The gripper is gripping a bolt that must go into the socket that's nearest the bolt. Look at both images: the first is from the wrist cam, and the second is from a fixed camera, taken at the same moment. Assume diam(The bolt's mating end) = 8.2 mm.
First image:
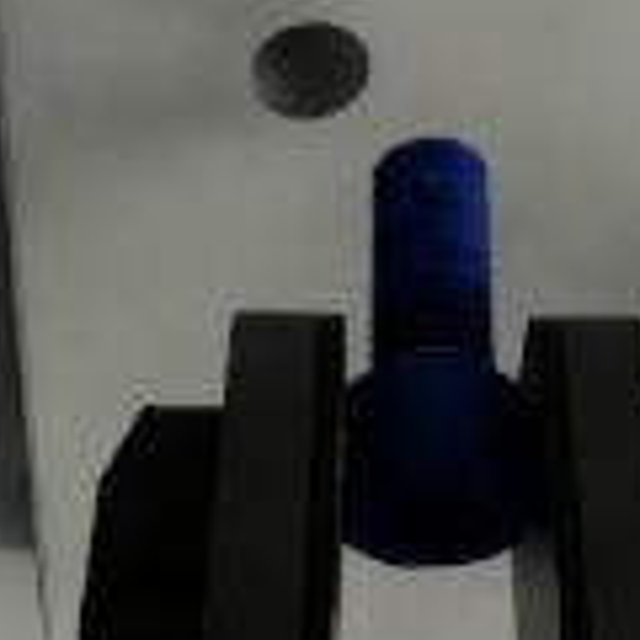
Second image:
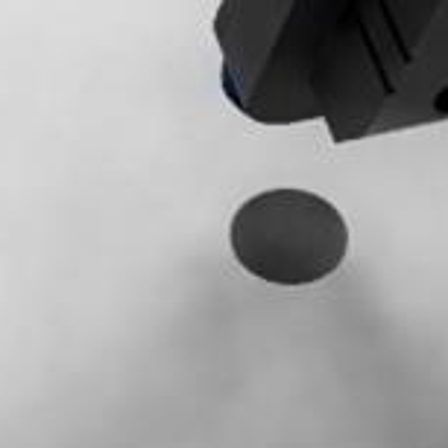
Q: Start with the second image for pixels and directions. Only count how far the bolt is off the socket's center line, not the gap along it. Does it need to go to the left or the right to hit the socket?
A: right
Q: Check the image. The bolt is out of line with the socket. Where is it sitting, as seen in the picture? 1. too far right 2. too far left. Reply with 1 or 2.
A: 2
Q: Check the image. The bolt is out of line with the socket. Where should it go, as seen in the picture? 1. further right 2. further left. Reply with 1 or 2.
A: 1
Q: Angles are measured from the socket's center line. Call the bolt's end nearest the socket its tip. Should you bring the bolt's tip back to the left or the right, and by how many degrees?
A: The right, 11°
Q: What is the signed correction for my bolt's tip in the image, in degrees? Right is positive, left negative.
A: 11°
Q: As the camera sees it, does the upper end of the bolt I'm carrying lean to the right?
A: Yes
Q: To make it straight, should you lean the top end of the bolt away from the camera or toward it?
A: away
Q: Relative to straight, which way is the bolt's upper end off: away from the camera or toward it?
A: Its upper end is off toward the camera.
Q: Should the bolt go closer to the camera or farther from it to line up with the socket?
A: Closer
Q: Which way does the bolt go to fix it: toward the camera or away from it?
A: Toward the camera, 7 mm.
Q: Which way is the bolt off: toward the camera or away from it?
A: Away from the camera, 7 mm.
